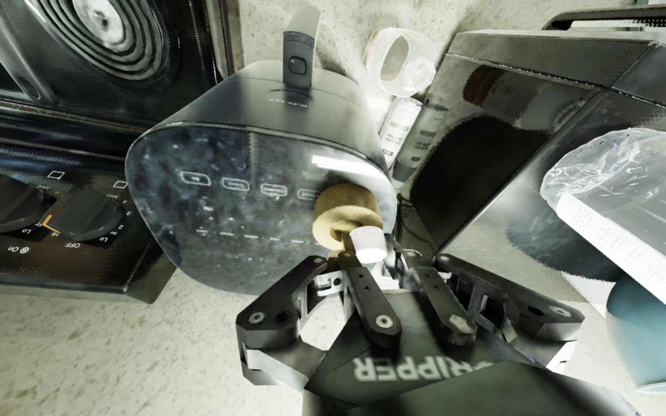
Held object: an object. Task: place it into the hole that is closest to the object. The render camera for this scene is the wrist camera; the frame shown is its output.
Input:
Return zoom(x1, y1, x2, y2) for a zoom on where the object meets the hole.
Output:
zoom(300, 170, 410, 280)
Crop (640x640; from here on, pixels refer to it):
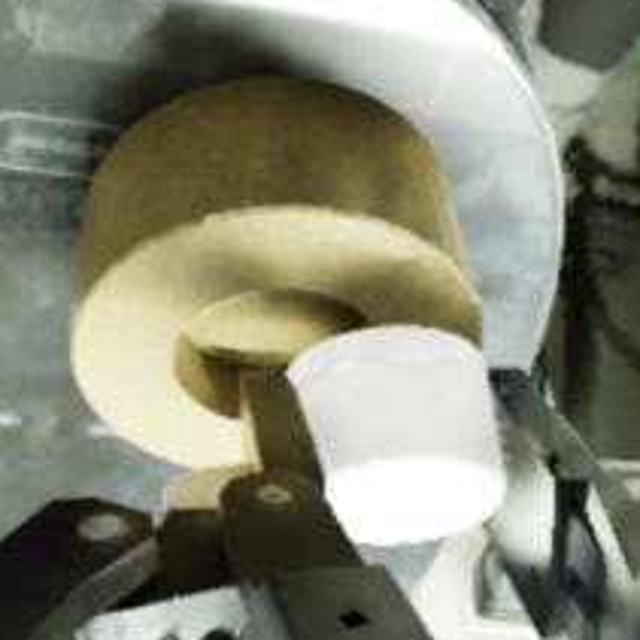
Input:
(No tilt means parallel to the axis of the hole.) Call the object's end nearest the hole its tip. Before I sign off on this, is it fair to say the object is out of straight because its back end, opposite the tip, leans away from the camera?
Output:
Yes
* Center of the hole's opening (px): (276, 360)
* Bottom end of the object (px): (383, 378)
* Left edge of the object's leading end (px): (283, 387)
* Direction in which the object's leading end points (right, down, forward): [-0.02, -0.80, 0.60]
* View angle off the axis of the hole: 50°
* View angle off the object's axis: 61°
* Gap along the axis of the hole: 4 mm
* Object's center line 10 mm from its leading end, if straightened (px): (392, 434)
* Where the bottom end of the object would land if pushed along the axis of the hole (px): (379, 355)
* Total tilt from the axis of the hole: 10°
